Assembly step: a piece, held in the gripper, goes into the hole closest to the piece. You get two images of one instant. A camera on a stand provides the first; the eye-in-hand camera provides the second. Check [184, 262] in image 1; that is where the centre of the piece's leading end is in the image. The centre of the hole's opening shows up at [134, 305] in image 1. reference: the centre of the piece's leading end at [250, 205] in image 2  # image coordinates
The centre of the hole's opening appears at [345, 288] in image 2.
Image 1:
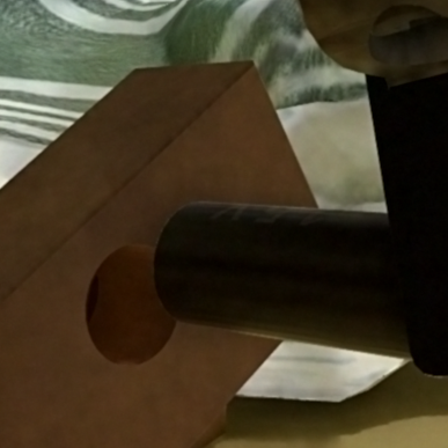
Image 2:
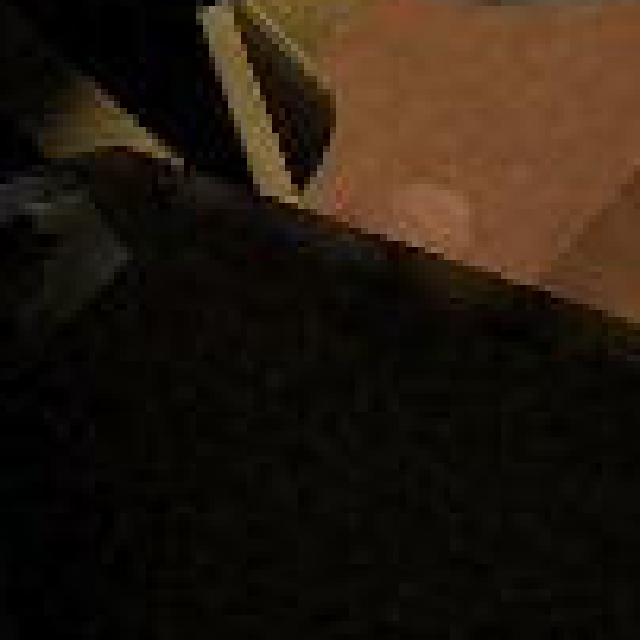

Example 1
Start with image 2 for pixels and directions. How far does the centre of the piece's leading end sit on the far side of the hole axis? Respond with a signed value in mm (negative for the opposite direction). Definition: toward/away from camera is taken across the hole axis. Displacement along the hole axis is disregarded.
-6.2
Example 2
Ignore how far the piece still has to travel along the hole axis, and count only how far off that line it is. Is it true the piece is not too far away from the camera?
Yes
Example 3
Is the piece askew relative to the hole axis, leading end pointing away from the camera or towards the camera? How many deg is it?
towards, 2°
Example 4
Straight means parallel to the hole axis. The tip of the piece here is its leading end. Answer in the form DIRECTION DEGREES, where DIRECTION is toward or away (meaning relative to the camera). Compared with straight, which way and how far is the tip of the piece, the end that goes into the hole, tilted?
toward 2
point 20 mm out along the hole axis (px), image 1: [248, 325]
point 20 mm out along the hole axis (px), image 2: [122, 4]
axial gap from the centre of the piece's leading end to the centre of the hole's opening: 10.0 mm
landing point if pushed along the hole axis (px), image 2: [364, 350]
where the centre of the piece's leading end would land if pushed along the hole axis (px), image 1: [129, 255]
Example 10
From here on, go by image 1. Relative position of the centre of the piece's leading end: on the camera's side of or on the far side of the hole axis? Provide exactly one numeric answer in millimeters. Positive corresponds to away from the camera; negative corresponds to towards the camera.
-1.9
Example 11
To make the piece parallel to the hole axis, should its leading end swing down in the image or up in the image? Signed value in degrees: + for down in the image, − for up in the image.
-1
